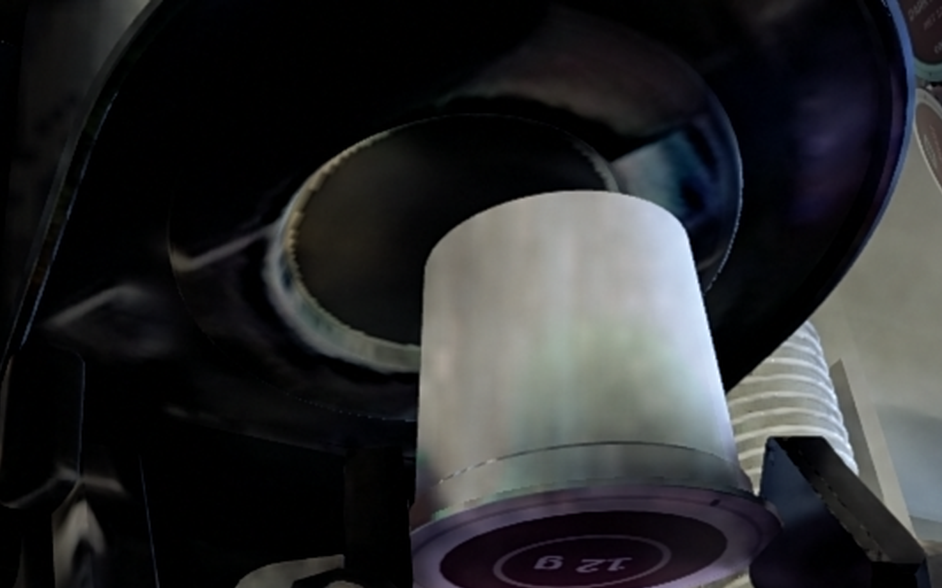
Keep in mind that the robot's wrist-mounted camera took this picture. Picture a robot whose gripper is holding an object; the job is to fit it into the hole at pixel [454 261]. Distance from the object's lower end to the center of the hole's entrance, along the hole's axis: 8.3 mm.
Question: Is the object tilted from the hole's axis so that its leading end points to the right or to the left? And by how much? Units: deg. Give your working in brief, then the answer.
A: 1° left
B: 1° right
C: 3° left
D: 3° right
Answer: Leading end at (554, 261)
30 mm back along its center line: (572, 458)
If it were straight, that would be at (585, 436)
The difference has a component of 14.2 px to the left
At about 7.69 px/mm, that's 14.2 / 7.69 = 1.8 mm
Its rear end leans asin(1.8 / 30) = 3° that way, so its leading end points to the right
Answer: D

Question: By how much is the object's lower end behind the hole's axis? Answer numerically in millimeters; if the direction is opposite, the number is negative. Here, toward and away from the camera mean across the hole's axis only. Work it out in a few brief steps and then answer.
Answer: Leading end at (554, 261), hole at (454, 261)
Gap along the axis ≈ 8.3 mm
Pushed straight in, it lands at (546, 218)
Its miss has a component of 24.7 px toward the viewer
Scale that way ≈ 4.73 px/mm
Offset = 24.7 / 4.73 = 5.2 mm
Answer: -5.2

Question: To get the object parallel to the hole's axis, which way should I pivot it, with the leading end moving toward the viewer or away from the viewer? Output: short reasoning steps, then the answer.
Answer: If it were straight, the object would be seen about 49° from end-on
It's seen about 60° from end-on
Its rear end leans 60 - 49 = 11° away from the viewer, so its leading end points toward the viewer
Answer: away
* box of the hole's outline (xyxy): [272, 118, 637, 373]
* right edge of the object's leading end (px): (687, 244)
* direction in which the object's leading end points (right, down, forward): [-0.04, -0.95, 0.30]
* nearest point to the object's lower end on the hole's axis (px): (459, 303)
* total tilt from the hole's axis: 12°
